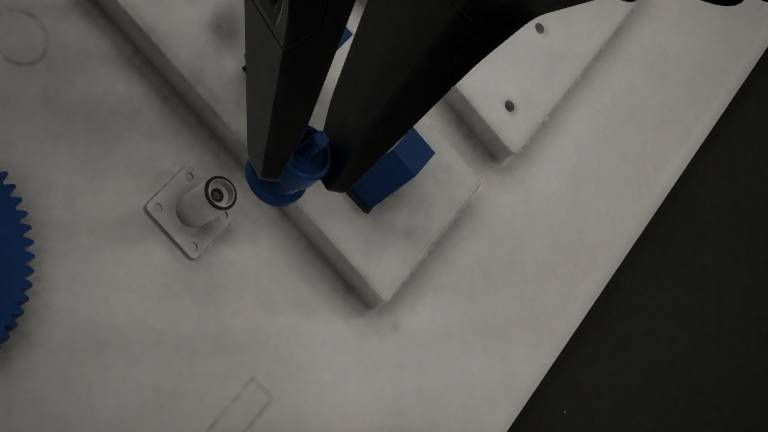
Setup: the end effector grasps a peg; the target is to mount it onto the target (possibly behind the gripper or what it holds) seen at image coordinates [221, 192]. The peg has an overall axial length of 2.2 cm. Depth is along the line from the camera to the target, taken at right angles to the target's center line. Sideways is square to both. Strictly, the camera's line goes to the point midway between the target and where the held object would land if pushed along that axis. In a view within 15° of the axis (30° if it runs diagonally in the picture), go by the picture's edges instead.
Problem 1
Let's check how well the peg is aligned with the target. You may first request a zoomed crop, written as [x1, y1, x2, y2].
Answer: [170, 70, 390, 290]
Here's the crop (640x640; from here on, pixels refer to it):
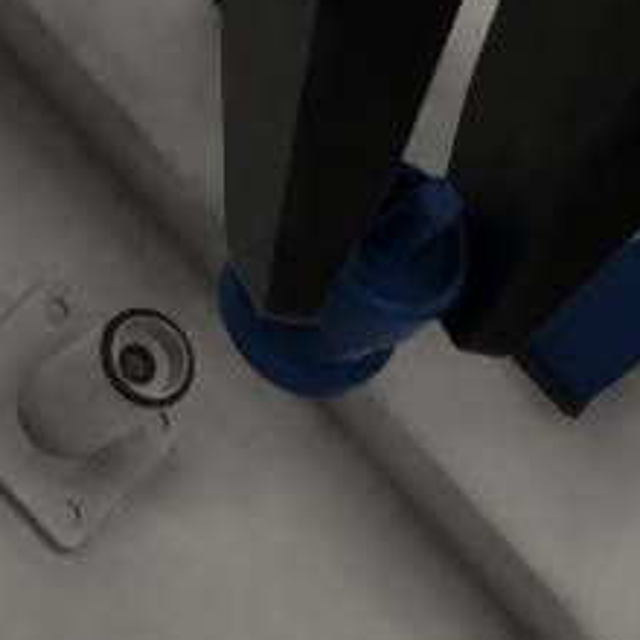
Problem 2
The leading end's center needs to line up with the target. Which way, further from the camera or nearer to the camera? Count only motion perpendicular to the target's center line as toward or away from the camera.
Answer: further
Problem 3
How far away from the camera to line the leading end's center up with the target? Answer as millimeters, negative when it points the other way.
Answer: 3
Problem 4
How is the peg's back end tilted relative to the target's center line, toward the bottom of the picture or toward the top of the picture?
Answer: up
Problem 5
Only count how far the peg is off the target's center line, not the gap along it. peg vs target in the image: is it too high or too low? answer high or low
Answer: low
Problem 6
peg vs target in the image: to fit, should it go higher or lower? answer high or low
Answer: high
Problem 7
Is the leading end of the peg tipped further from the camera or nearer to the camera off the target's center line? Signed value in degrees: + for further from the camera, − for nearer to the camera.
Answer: 0
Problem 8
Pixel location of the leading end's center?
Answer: [301, 312]
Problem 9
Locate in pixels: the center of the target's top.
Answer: [150, 356]
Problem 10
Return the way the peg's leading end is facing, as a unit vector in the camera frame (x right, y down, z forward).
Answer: [-0.51, 0.35, 0.79]
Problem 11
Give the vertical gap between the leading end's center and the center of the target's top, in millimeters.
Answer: 25
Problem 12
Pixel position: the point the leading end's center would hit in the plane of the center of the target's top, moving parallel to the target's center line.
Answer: [145, 406]
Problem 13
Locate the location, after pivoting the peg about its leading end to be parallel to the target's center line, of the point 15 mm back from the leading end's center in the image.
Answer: [404, 249]
